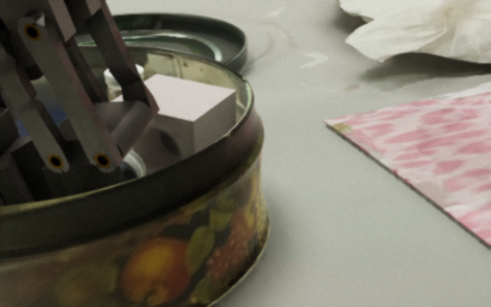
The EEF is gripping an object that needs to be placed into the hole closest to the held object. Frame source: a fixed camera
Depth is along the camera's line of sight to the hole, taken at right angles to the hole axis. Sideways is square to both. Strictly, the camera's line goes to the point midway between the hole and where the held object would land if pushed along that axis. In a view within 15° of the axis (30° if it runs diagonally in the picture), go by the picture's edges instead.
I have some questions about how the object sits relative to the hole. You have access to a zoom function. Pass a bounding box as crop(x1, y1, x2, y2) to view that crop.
crop(40, 80, 230, 270)
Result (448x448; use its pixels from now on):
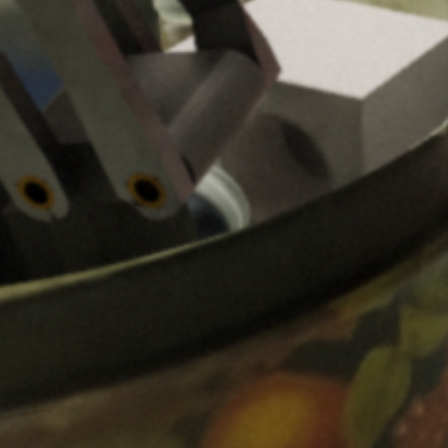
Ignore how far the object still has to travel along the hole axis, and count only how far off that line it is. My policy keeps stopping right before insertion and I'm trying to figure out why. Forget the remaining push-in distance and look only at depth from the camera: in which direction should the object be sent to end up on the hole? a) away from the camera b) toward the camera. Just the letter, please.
b
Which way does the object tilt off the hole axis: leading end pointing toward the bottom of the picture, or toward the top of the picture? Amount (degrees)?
17° up
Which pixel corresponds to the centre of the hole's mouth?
(275, 173)
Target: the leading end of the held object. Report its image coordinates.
(200, 195)
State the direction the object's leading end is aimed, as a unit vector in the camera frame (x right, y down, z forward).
[0.33, -0.65, 0.68]
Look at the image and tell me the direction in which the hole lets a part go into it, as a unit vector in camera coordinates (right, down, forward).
[0.44, -0.39, 0.81]
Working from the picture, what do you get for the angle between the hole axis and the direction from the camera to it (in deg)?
40
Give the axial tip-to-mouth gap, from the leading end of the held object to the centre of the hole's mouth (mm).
4.6
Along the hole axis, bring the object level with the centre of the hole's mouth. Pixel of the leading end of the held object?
(213, 185)
